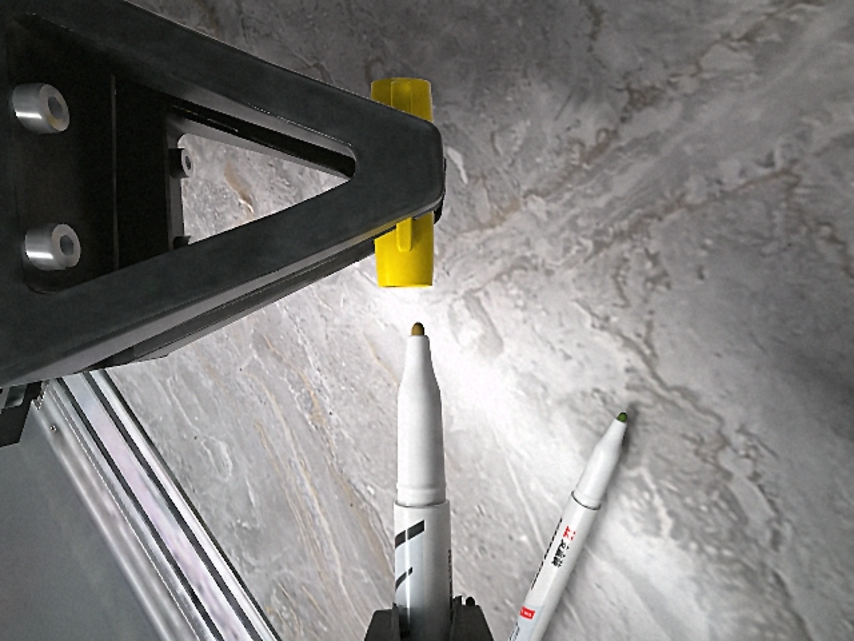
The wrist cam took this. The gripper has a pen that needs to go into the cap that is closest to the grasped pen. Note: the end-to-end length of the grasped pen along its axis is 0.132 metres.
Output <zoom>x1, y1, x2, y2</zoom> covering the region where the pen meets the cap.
<zoom>290, 230, 510, 450</zoom>
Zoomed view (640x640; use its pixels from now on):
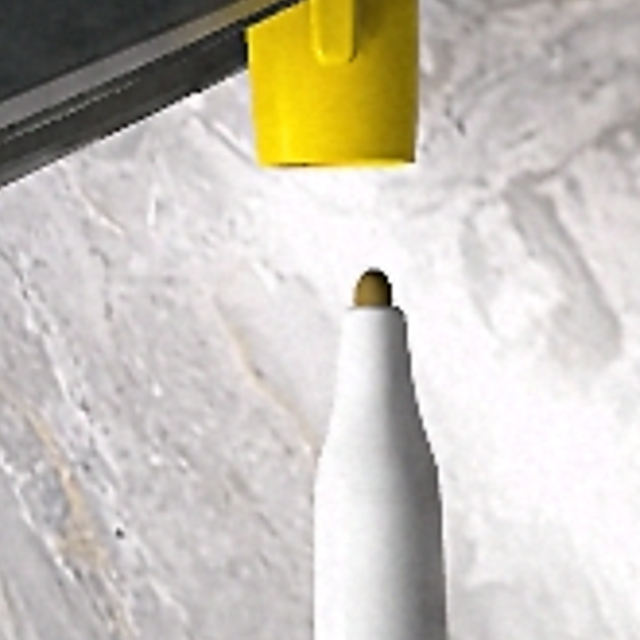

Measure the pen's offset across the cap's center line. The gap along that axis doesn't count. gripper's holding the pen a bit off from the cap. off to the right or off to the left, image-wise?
to the right

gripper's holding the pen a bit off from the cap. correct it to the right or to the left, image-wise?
to the left

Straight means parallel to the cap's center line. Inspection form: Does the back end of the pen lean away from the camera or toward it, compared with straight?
The back end leans 9° toward the camera.

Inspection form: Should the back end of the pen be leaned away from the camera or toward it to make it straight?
The back end should be leaned 9° away from the camera.

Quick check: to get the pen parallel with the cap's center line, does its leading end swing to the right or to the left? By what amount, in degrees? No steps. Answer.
0 deg

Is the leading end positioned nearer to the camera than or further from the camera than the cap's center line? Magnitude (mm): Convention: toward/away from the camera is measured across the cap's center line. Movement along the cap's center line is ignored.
Can't tell exactly from this view: somewhere between 15 mm nearer and 10 mm further. I'd look again from closer, or from another side.
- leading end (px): (372, 267)
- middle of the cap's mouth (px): (337, 165)
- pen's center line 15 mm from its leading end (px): (378, 503)
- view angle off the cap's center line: 88 deg
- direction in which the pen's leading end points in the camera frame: [-0.03, -0.99, 0.14]
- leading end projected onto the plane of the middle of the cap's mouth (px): (370, 160)
